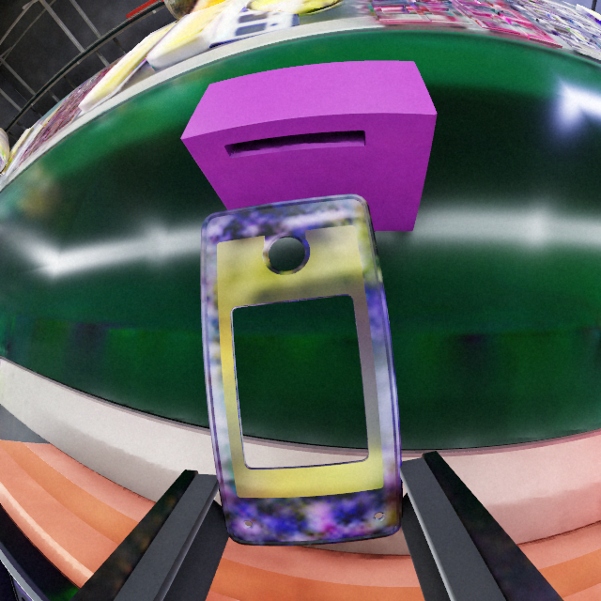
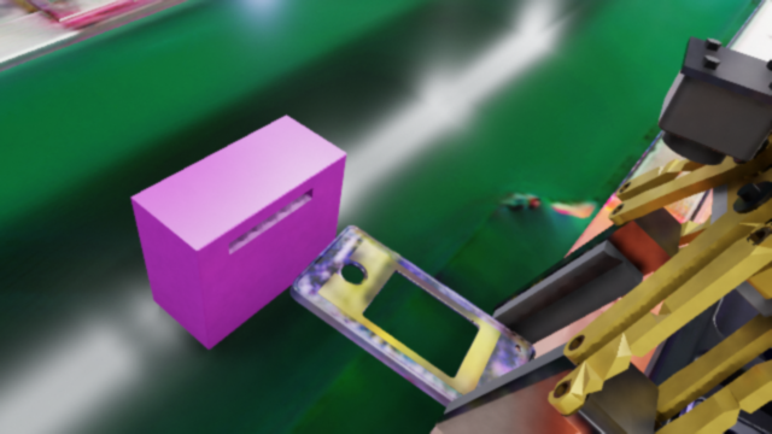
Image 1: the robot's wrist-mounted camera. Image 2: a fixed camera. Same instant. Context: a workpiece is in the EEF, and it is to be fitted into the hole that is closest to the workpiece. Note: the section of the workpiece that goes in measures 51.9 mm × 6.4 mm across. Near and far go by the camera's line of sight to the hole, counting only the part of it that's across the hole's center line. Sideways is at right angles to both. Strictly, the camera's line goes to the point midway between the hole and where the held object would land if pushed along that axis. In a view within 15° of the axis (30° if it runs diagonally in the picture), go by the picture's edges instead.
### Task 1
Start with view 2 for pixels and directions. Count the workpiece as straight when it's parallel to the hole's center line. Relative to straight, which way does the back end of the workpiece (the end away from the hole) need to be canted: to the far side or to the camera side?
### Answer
Camera side
